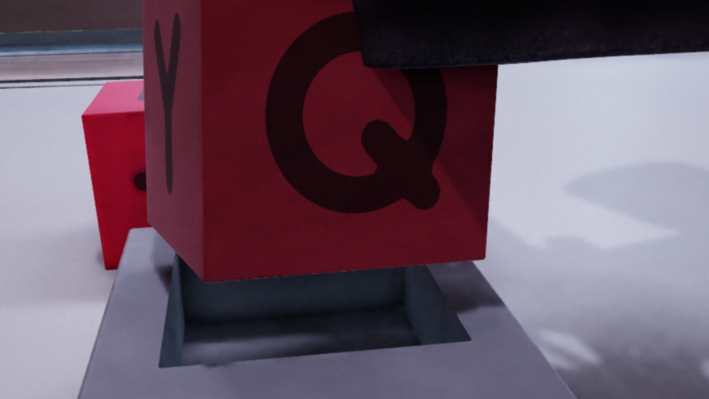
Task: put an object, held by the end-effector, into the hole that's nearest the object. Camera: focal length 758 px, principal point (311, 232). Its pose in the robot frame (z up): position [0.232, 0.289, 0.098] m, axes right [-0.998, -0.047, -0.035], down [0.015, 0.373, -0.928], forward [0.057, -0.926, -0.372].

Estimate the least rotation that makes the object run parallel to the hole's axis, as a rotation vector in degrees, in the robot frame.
[-10, 3, 0]
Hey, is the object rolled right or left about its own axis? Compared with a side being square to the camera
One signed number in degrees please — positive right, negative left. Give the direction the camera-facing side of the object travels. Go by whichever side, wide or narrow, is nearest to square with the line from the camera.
21
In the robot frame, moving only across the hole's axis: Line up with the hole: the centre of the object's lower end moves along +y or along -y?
+y
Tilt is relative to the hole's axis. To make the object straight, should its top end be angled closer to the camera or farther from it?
It should be angled closer to the camera.
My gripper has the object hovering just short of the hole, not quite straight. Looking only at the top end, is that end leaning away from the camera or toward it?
Away from the camera.
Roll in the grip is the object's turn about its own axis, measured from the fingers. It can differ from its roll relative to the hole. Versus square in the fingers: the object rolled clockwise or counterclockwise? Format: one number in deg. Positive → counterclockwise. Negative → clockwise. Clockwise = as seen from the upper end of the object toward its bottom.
8
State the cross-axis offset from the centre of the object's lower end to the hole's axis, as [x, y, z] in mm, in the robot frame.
[0.0, 0.7, 0.0]
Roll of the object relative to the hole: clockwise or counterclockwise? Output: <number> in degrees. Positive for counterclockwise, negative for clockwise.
15
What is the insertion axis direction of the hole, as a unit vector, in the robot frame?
[0.00, 0.00, -1.00]
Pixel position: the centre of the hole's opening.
(302, 286)
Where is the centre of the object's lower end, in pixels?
(300, 239)
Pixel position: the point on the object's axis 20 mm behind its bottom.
(302, 133)
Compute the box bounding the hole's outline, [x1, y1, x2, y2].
[158, 228, 472, 368]
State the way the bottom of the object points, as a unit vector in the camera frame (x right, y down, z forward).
[-0.02, 0.98, 0.20]
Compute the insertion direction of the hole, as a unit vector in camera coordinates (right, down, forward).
[0.04, 0.93, 0.37]
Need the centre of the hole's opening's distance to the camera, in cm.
14.6 cm
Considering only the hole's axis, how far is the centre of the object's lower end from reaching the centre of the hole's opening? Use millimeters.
9.3 mm
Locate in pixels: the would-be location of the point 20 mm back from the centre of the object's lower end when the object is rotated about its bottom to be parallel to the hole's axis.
(296, 136)
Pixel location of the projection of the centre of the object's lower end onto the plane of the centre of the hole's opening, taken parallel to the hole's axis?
(302, 284)
